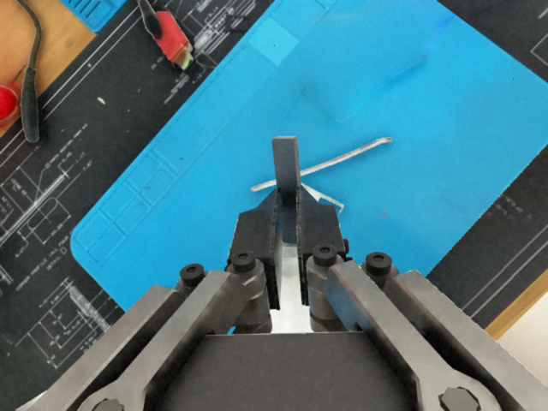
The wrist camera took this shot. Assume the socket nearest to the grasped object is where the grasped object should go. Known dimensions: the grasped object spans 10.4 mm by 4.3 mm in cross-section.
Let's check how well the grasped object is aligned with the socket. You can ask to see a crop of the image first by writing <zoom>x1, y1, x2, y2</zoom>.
<zoom>220, 150, 340, 270</zoom>
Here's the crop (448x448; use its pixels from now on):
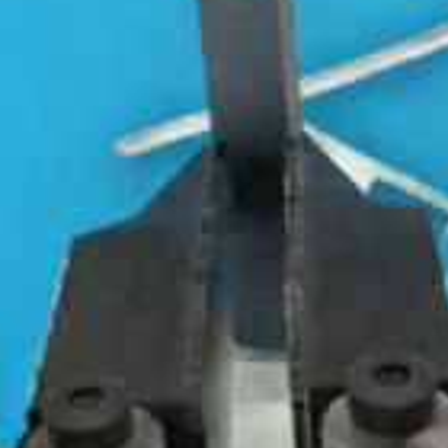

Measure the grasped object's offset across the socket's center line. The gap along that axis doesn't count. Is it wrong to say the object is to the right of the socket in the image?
No

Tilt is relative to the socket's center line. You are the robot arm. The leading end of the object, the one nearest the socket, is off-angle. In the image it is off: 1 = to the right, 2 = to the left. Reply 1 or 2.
1

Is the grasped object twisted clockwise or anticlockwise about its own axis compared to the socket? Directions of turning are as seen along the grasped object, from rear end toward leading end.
Clockwise

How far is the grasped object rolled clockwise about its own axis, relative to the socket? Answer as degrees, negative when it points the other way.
19

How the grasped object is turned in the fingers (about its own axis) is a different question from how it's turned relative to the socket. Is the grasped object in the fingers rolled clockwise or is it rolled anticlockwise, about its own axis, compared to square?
Clockwise

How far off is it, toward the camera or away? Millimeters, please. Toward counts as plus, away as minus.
-4.9 mm

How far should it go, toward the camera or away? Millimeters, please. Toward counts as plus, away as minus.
+4.9 mm
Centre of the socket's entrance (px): (257, 382)
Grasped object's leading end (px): (277, 344)
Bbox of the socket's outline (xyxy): [191, 362, 321, 404]
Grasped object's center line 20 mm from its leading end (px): (262, 198)
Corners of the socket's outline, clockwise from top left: (200, 362), (321, 363), (319, 404), (191, 402)
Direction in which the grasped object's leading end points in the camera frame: [0.11, 0.90, 0.43]
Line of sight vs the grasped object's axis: 58 degrees
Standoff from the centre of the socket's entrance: 2.4 mm
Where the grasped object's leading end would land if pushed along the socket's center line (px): (277, 360)
